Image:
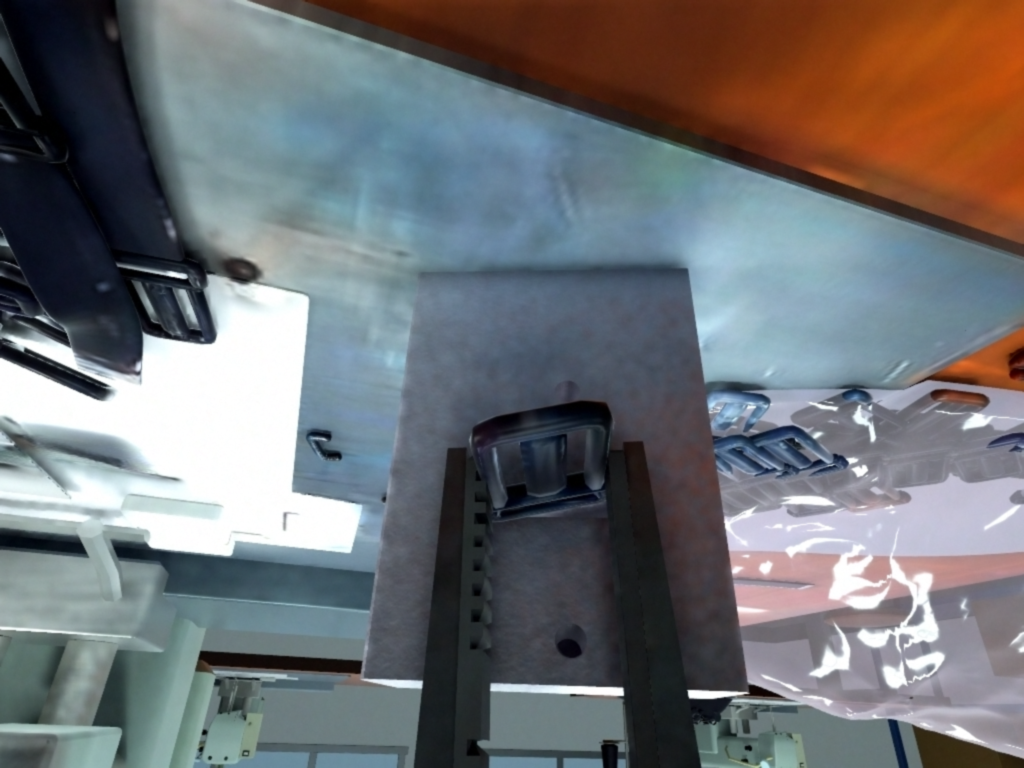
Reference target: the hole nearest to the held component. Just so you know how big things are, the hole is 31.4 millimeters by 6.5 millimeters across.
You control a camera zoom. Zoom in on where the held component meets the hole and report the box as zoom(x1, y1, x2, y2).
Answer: zoom(400, 370, 690, 660)
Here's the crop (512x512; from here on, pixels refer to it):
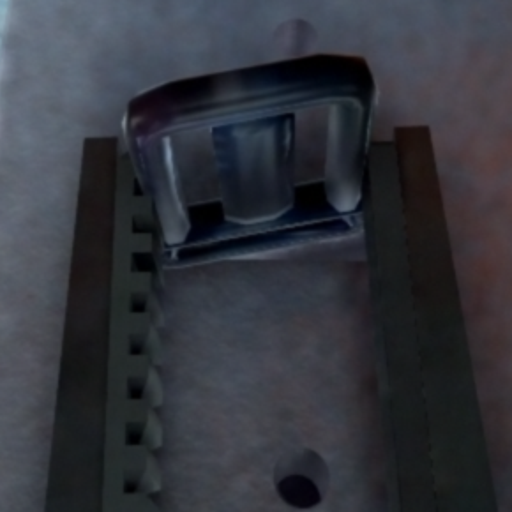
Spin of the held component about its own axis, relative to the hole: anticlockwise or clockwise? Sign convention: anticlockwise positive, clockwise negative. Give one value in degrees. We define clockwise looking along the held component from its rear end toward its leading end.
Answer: 12
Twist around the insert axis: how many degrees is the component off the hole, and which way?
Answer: 12°, counterclockwise
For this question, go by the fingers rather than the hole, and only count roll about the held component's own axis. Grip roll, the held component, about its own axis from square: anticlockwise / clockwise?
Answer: Anticlockwise
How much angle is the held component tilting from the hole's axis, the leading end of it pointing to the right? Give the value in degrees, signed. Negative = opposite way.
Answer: 1
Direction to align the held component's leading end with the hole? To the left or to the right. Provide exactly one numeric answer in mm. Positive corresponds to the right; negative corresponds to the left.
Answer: 4.8
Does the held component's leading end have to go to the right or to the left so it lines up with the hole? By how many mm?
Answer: 4.8 mm right
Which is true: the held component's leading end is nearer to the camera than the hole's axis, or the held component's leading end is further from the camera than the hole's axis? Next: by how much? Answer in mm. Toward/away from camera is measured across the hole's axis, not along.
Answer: 2.0 mm nearer
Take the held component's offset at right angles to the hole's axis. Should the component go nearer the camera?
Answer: No
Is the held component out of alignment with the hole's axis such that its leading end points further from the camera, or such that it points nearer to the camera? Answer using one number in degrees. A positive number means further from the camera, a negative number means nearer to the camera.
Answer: -1
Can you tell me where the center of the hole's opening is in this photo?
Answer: (298, 235)
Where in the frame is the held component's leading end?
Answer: (260, 240)
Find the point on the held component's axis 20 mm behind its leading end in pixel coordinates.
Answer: (255, 180)
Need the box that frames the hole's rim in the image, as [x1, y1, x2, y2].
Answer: [175, 209, 421, 261]
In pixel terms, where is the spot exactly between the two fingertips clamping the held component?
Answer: (256, 164)
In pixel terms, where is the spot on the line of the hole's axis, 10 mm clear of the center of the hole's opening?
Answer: (300, 208)
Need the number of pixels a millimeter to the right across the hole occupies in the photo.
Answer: 7.8
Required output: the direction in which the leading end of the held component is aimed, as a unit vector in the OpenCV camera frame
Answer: [0.08, 0.50, 0.86]
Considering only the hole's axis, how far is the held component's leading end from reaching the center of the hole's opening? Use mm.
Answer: 3.5 mm
